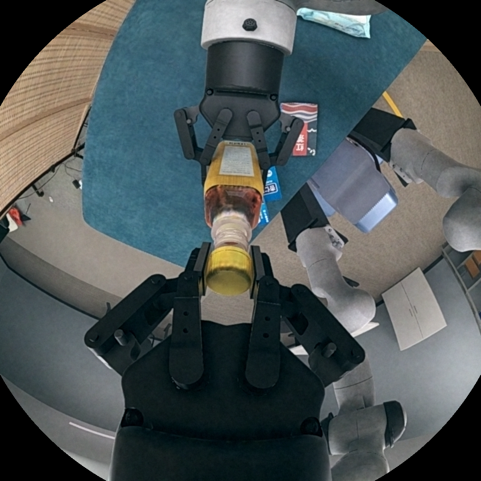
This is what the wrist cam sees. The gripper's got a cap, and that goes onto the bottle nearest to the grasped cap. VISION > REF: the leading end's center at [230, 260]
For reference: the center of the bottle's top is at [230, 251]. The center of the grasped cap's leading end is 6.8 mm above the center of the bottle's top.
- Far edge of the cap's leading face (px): [229, 273]
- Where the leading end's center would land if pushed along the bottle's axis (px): [230, 253]
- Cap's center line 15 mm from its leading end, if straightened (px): [229, 277]

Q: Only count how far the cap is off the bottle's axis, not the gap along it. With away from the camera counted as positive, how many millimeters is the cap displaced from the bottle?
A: 2.0 mm

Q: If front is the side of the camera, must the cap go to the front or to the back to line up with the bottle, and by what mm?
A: To the front, 2.0 mm.
